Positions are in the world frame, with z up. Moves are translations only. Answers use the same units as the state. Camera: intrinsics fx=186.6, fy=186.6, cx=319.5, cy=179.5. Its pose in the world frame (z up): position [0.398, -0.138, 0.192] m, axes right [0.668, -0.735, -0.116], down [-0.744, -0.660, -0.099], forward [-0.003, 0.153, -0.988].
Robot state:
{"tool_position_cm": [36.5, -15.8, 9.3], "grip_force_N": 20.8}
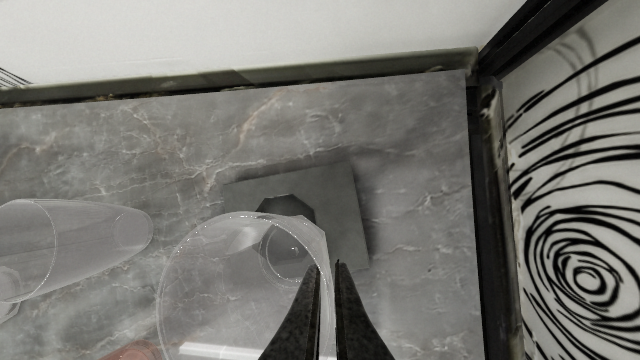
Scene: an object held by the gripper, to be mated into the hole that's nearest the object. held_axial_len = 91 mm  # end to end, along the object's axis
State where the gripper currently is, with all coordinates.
[36.5, -15.8, 9.3]
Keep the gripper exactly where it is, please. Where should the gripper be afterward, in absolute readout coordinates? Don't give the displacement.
[36.5, -15.8, 9.3]
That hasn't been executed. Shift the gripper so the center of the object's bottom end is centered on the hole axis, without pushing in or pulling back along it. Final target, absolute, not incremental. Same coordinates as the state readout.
[37.2, -13.7, 9.3]
